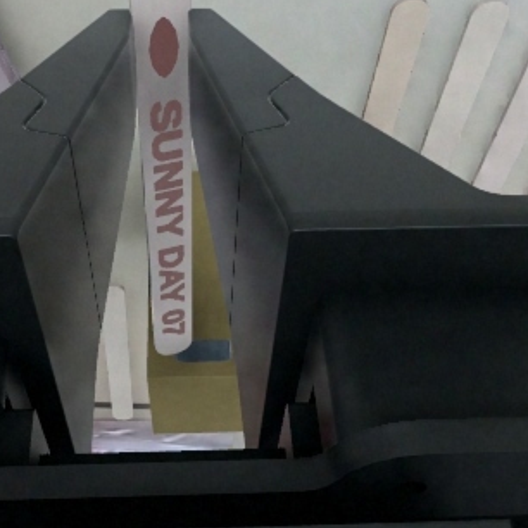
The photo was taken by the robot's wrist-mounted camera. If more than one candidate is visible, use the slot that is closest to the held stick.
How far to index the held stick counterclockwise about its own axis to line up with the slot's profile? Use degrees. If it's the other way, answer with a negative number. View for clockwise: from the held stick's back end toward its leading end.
-15

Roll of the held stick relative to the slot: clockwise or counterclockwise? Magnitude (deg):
counterclockwise, 15 degrees

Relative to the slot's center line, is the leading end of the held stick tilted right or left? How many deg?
left, 1 degree

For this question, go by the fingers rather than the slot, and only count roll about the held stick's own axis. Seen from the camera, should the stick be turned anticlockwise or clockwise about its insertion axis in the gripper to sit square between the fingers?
Clockwise

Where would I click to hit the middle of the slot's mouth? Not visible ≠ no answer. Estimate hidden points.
(203, 350)

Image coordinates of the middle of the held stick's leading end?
(173, 351)

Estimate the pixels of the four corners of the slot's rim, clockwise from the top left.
(176, 341), (229, 340), (230, 360), (177, 361)

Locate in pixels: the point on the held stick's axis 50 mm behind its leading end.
(168, 229)

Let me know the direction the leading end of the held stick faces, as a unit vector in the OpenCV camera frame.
[-0.01, 0.59, 0.81]

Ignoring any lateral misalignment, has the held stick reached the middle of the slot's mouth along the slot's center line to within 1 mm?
yes

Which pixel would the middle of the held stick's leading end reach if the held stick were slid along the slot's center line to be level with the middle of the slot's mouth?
(173, 351)

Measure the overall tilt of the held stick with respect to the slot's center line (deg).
1 degree
